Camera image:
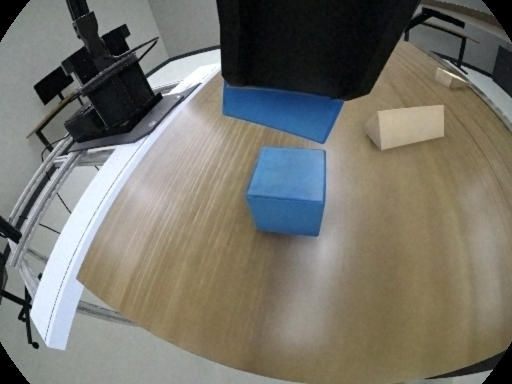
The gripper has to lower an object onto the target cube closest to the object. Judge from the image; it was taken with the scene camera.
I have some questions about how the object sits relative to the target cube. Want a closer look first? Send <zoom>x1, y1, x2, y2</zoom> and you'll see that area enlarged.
<zoom>230, 50, 470, 290</zoom>
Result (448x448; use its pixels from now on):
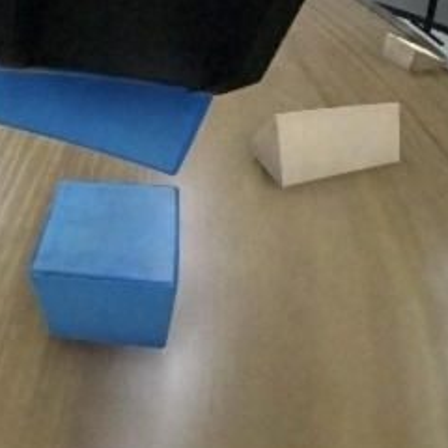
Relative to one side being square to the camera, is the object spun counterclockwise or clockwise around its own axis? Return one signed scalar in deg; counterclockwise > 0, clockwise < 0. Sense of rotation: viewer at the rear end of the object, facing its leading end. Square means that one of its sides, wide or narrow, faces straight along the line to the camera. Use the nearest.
-2
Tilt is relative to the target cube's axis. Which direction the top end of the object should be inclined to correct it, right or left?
It should be inclined to the left.
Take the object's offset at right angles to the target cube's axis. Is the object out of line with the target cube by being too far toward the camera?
Yes
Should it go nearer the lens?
No
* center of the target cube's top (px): (109, 223)
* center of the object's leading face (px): (94, 102)
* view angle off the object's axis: 63°
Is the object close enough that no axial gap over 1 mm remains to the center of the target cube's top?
no
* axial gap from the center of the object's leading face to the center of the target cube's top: 31 mm
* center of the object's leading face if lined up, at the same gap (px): (96, 97)
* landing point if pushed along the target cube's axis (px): (108, 229)
